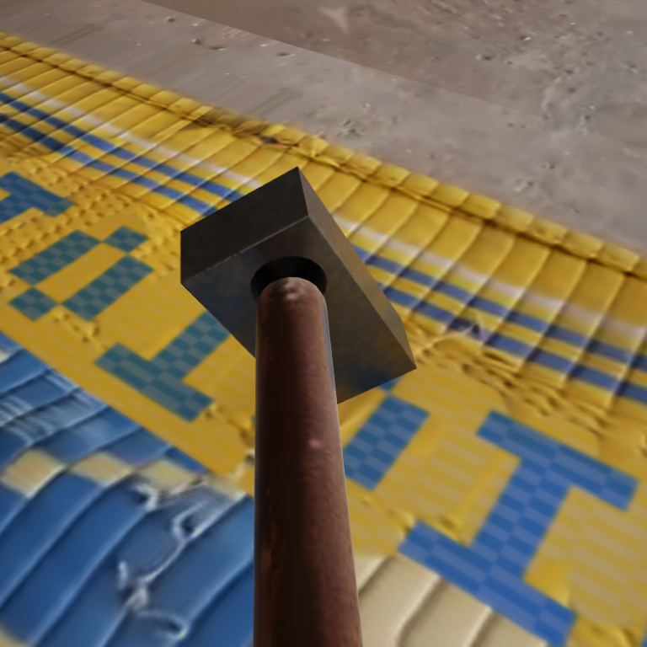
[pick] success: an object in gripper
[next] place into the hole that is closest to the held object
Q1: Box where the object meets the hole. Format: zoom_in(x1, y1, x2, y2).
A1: zoom_in(100, 170, 470, 540)
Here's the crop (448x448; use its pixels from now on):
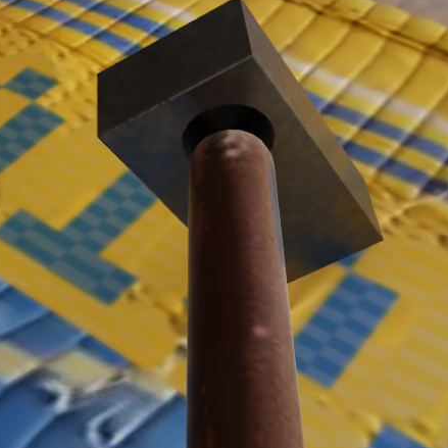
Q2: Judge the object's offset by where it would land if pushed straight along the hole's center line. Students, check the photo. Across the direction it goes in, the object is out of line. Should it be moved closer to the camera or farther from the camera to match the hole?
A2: Farther
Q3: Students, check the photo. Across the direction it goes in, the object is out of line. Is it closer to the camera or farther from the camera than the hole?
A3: Closer
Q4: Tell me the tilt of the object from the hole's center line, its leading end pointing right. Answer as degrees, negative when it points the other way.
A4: +4
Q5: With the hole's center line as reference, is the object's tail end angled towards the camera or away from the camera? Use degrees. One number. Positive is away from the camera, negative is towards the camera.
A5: -4
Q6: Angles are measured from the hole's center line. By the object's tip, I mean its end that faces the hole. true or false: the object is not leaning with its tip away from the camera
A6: false
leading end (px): (231, 159)
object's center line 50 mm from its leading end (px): (238, 306)
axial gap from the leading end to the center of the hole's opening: 12.8 mm
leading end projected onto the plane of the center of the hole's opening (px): (225, 127)
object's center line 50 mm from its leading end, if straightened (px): (256, 315)
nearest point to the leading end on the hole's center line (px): (233, 172)
